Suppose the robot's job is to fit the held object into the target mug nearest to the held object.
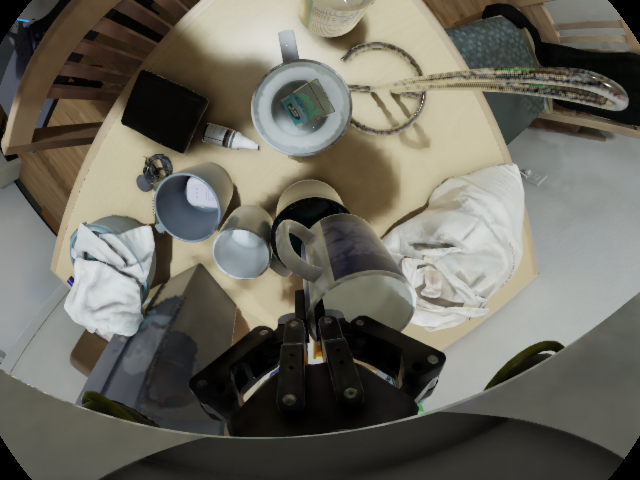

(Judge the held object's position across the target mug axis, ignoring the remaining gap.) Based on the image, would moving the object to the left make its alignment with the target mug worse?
No
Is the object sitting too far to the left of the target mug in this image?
No
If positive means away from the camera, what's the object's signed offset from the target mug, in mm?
-12.9 mm
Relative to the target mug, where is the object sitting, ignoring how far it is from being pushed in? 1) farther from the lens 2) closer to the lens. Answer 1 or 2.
2
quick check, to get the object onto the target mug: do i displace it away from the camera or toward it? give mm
away from the camera, 12.9 mm
